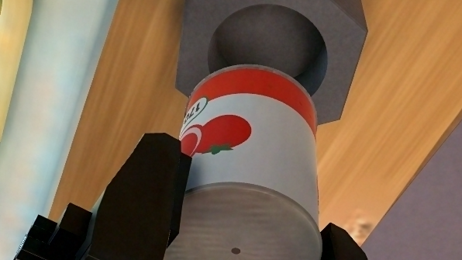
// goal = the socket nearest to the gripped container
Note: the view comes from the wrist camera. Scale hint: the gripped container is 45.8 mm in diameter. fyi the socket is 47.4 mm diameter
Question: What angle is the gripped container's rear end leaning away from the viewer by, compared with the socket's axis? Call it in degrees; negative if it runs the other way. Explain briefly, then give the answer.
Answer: If it were straight, the gripped container would be seen about 33° from end-on
It's seen about 37° from end-on
Its rear end leans 37 - 33 = 4° away from the viewer, so its leading end points toward the viewer
Final answer: +4
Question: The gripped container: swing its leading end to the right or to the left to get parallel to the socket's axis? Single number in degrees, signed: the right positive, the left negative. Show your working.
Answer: Leading end at [250, 120]
50 mm back along its center line: [238, 226]
If it were straight, that would be at [237, 217]
The difference has a component of 2.5 px to the right
At about 3.61 px/mm, that's 2.5 / 3.61 = 0.7 mm
Its rear end leans asin(0.7 / 50) = 1° that way, so its leading end points to the left
Final answer: +1
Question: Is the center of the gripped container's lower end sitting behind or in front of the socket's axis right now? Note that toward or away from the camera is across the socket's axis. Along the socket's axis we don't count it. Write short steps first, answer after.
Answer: Leading end at [250, 120], socket at [267, 61]
Gap along the axis ≈ 37.0 mm
Pushed straight in, it lands at [257, 70]
Its miss has a component of 10.5 px away from the viewer
Scale that way ≈ 2.26 px/mm
Offset = 10.5 / 2.26 = 4.6 mm
Final answer: behind
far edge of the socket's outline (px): [260, 112]
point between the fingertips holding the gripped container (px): [239, 213]
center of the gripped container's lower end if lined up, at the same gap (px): [261, 110]
